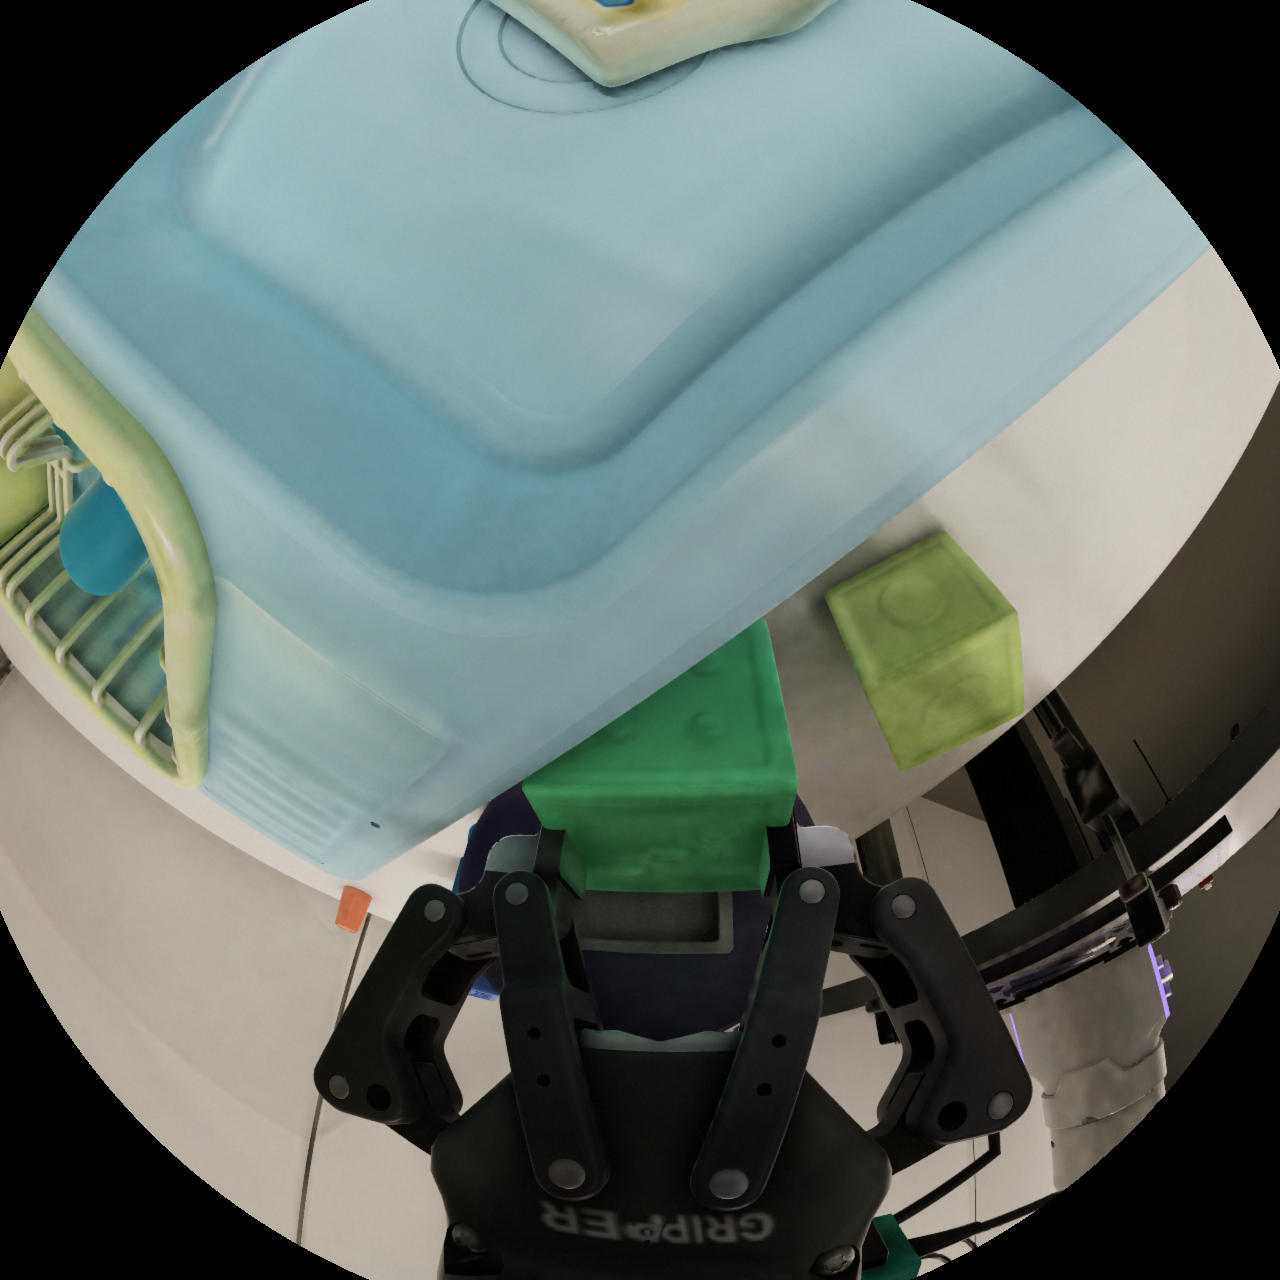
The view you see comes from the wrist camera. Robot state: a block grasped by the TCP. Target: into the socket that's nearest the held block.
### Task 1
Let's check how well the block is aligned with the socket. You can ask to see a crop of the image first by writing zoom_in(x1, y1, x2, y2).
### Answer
zoom_in(530, 520, 1020, 1010)
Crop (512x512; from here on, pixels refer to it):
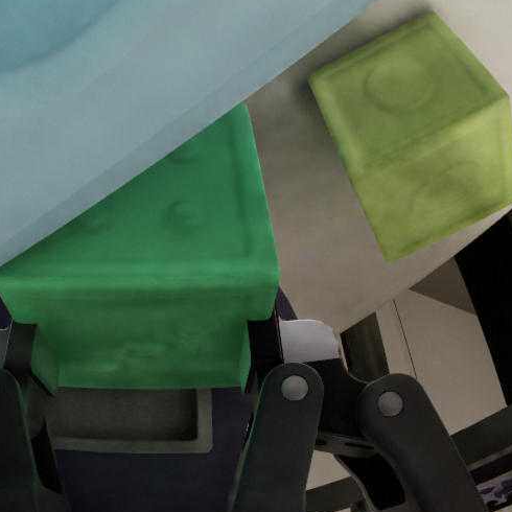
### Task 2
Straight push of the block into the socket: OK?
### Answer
Not yet. Shift the block 16.2 mm left and 4.1 mm towards the camera. Then guide it straight in.
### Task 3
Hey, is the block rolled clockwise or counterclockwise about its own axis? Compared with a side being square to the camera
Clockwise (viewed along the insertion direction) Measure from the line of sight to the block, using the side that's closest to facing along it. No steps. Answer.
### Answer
clockwise
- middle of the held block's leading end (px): (154, 307)
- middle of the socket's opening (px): (110, 359)
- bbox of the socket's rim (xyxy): [13, 287, 198, 440]
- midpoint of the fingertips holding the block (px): (146, 240)
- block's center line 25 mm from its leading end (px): (149, 258)
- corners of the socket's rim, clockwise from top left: (40, 287), (195, 288), (198, 440), (13, 432)
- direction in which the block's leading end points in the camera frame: [0.11, 0.78, 0.61]
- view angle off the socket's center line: 25.3 degrees
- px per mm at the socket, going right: 3.1
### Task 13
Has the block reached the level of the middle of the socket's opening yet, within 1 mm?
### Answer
no
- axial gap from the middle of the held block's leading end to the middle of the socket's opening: 22.9 mm
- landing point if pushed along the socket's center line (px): (157, 341)
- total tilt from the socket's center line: 0.9 degrees
